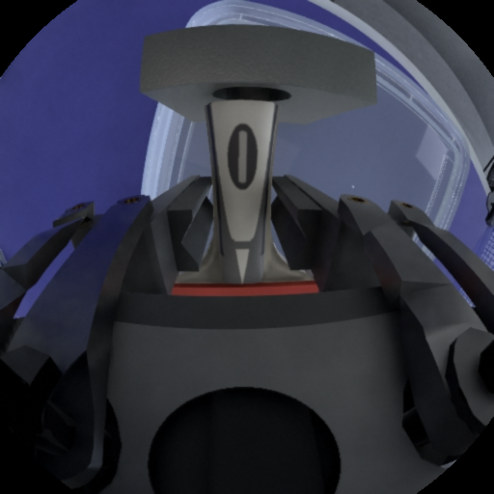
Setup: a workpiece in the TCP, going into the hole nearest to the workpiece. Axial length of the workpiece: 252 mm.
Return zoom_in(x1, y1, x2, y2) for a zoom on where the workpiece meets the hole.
zoom_in(100, 70, 370, 340)
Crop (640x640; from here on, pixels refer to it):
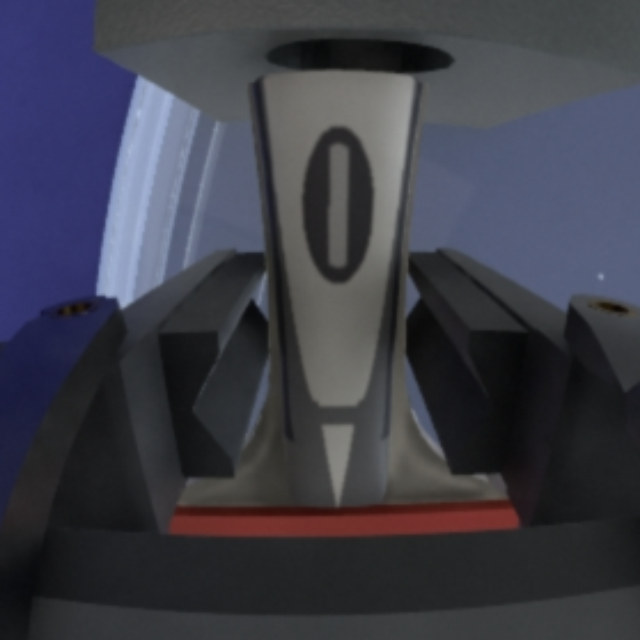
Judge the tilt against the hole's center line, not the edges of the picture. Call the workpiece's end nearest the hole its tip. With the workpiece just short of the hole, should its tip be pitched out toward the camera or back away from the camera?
Back away from the camera
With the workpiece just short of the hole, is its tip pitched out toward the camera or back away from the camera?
Out toward the camera
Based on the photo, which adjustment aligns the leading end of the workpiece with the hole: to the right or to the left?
Right
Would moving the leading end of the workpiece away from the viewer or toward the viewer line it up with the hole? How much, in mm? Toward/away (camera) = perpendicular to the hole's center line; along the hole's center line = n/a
Toward, 2.4 mm
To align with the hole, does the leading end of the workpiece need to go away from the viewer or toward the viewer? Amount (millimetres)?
Toward, 2.4 mm
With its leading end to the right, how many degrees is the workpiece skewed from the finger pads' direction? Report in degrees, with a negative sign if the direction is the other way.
-0.2
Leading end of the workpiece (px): x=337, y=80
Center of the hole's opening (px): x=360, y=57
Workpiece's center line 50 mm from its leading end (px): x=336, y=314
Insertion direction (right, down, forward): [0.01, -0.90, -0.44]
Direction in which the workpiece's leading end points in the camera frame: [0.01, -0.87, -0.50]
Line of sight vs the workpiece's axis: 80.2°
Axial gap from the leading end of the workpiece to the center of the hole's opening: 4.4 mm
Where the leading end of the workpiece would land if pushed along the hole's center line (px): x=338, y=60
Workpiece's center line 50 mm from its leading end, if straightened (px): x=335, y=318
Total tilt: 3.4°
